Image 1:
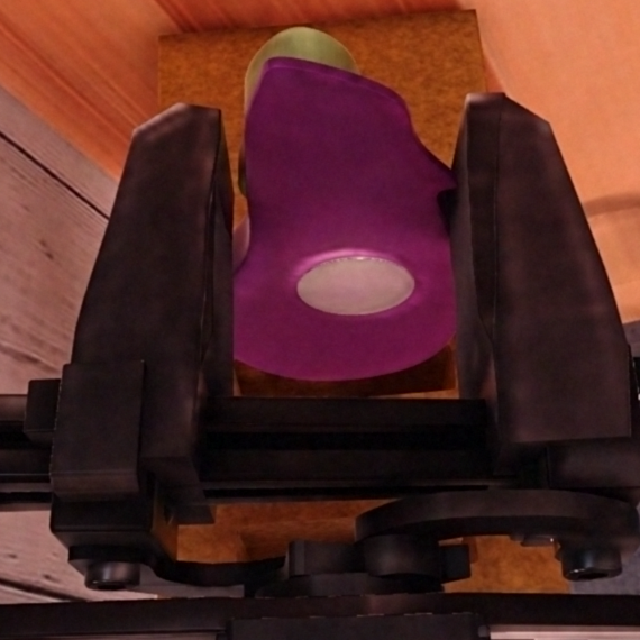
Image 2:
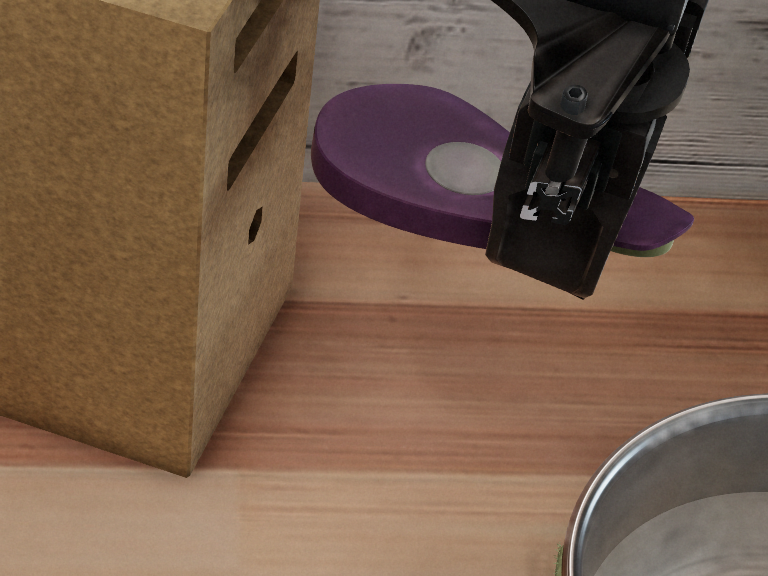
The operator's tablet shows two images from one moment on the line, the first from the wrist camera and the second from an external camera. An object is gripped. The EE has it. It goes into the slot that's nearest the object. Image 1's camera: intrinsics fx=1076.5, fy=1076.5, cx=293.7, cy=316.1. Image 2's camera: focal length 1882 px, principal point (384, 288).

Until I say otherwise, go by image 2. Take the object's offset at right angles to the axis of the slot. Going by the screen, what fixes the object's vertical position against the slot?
Bring it lower

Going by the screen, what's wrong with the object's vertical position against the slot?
It's high

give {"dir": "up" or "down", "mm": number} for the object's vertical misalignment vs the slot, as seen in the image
{"dir": "up", "mm": 2.2}

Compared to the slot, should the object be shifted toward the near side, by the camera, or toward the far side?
Toward the far side, 0.9 mm.

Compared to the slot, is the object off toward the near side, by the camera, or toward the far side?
Toward the near side, 0.9 mm.

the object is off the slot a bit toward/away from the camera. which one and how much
toward, 0.9 mm
